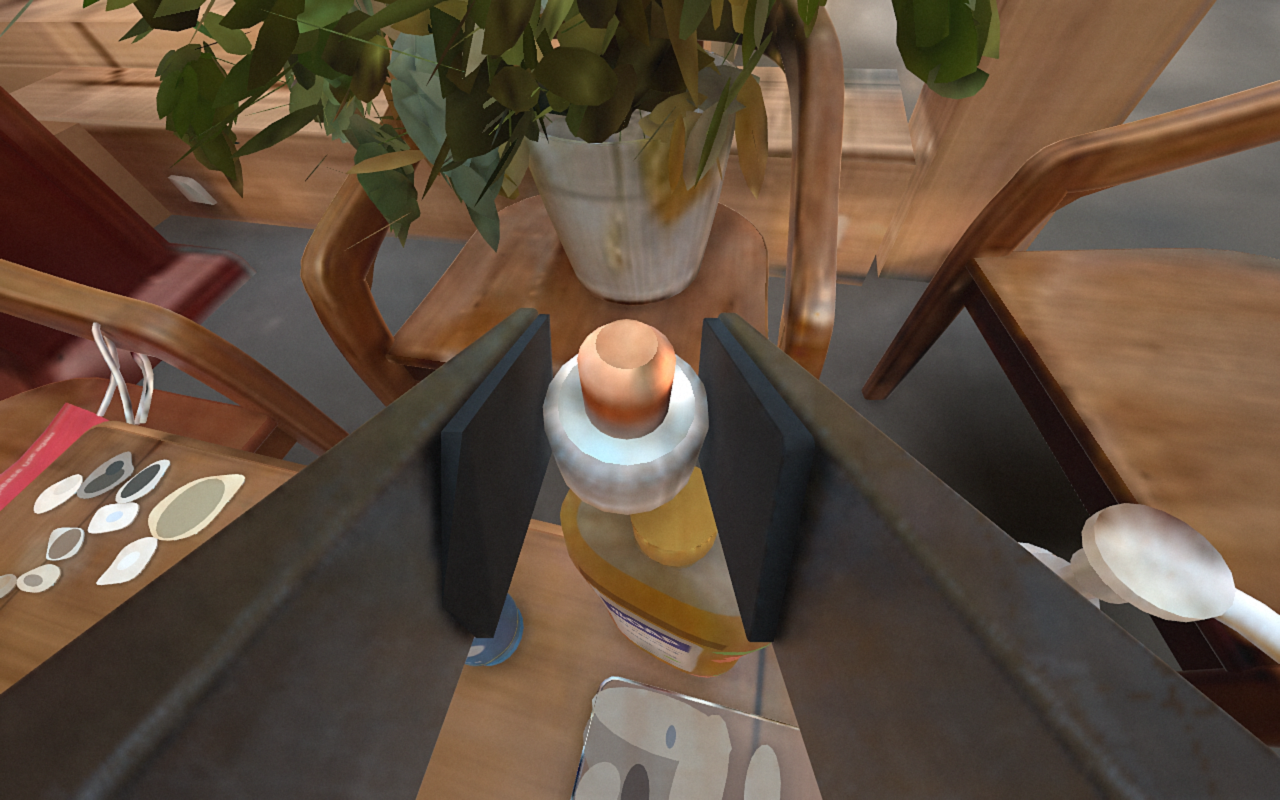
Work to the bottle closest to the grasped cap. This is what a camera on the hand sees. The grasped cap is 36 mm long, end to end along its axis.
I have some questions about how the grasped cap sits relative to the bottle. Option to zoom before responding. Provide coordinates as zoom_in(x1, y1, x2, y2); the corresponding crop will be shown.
zoom_in(480, 280, 820, 620)
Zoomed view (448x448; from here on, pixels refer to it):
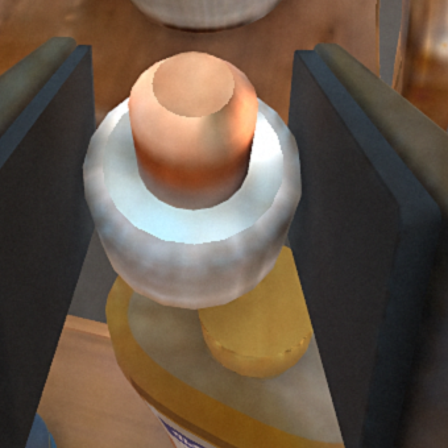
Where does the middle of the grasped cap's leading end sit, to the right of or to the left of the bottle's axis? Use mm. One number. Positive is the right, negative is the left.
-10.3
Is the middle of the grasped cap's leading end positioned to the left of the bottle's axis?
yes
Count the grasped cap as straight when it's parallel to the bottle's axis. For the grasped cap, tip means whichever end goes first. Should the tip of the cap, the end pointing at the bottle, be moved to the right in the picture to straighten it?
Yes
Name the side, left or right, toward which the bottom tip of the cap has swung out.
left
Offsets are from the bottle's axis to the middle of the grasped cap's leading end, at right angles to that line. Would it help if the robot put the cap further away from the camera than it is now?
No
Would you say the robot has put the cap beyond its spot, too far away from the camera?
Yes
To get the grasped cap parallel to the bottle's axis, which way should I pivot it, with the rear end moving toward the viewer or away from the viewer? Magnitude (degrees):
5° away
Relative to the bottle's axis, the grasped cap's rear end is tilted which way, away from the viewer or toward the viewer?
toward
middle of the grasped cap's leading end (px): (193, 216)
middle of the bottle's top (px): (257, 294)
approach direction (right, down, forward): [0.06, 0.57, 0.82]
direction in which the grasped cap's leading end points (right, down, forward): [-0.03, 0.50, 0.86]
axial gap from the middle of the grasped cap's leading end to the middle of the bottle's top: 28.7 mm
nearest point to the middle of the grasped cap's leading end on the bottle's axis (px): (257, 228)
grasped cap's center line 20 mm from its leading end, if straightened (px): (180, 146)
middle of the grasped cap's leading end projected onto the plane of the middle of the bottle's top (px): (205, 283)
